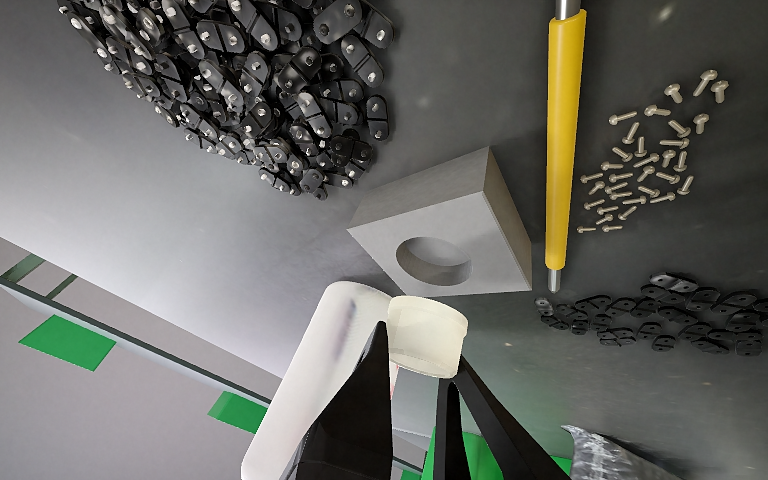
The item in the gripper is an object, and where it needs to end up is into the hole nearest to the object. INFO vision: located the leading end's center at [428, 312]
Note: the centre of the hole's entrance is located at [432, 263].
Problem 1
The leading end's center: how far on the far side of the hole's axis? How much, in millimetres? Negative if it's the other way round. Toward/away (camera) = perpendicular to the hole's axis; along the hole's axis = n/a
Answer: 2.2
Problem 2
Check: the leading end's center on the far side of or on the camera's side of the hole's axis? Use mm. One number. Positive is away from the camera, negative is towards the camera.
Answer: 2.2
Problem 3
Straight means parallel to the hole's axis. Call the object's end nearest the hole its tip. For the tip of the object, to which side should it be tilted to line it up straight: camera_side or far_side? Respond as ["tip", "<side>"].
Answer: ["tip", "far_side"]
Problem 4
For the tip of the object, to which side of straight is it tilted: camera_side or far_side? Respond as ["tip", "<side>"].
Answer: ["tip", "camera_side"]
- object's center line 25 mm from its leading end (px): [417, 364]
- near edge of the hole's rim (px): [438, 238]
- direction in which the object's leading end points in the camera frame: [0.28, -0.81, 0.52]
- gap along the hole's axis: 29.1 mm
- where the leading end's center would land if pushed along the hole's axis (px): [438, 267]
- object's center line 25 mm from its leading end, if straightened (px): [416, 362]
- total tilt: 7°
